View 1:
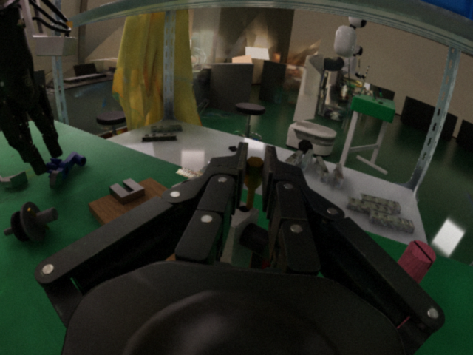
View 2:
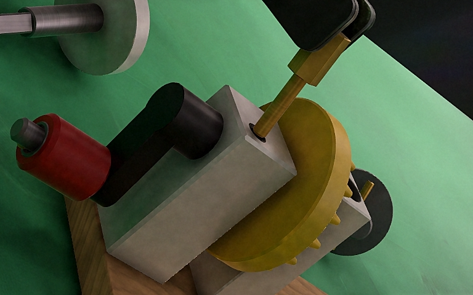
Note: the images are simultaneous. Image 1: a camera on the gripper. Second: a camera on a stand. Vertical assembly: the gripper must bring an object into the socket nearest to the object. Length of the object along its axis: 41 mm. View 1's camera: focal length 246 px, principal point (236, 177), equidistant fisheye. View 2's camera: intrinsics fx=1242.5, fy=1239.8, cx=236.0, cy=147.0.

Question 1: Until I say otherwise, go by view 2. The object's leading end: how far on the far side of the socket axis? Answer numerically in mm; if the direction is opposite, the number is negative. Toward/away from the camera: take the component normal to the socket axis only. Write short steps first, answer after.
View 2: leading end at (257, 134), socket at (257, 132)
View 1: leading end at (249, 207), socket at (244, 208)
Let g be the gap along the axis, d the offset away from view 2's camera, and s the offset downward in view 2
s ≈ 0.4 mm
In view 2 it looks -0.2 mm out along the axis: 0.96 g + 0.29 d = -0.2
In view 1 it looks 3.3 mm across the axis (right is positive): -0.94 d - 0.33 s = 3.3
Solving: g = 0.9 mm, d = -3.7 mm
=> -3.7

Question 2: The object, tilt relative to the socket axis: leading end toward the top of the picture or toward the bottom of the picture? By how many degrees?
13° down

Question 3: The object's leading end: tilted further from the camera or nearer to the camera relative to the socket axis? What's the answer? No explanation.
Nearer
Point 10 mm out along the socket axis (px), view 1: (246, 197)
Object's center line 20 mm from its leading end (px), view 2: (295, 84)
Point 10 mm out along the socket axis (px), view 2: (280, 113)
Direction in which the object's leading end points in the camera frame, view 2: [-0.59, 0.78, 0.21]
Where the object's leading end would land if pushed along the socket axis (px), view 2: (255, 136)
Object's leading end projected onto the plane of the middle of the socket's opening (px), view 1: (249, 208)

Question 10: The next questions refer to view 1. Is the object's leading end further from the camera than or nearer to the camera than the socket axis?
Further
